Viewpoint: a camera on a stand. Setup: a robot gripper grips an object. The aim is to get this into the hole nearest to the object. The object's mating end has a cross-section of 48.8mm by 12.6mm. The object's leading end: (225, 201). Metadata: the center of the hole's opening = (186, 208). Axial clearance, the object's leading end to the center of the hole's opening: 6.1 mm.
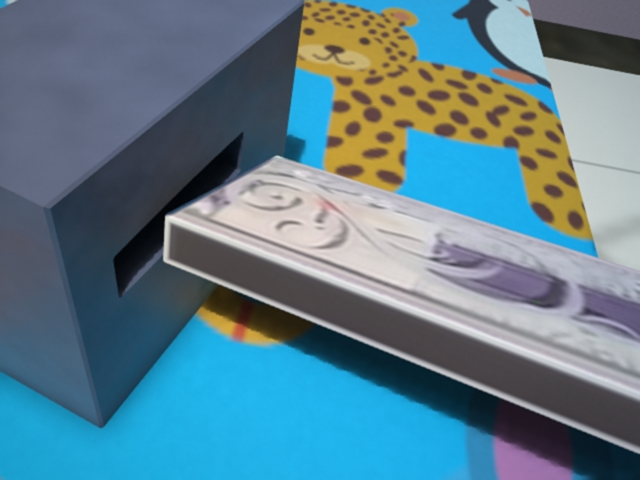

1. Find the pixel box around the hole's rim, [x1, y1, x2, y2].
[112, 129, 243, 300]

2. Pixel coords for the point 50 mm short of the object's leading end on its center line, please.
(422, 271)

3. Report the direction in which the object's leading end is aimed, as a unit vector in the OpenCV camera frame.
[-0.90, -0.32, 0.30]

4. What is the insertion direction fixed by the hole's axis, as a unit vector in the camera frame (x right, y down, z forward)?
[-0.89, -0.41, 0.20]

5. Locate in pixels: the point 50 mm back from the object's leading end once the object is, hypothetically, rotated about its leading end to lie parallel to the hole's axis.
(417, 289)

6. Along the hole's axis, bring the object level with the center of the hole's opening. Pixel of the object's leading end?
(204, 192)

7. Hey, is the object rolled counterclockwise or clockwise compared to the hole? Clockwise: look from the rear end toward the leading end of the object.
clockwise

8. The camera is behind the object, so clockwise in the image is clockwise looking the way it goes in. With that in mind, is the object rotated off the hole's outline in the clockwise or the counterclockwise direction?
It's rotated off in the clockwise direction.

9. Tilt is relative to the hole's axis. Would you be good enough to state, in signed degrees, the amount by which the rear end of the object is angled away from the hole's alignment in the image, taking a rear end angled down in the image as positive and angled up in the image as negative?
-4.4°

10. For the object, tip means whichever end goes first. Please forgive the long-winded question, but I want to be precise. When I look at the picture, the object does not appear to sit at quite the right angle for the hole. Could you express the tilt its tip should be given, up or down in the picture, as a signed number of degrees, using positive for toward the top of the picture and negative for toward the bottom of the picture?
+4.4°

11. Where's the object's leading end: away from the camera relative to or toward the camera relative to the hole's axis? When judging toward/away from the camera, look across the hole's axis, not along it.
away

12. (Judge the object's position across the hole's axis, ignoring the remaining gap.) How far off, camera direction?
5.4 mm too far from the camera.

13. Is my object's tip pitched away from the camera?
Yes.

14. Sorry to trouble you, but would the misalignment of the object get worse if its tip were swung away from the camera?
Yes
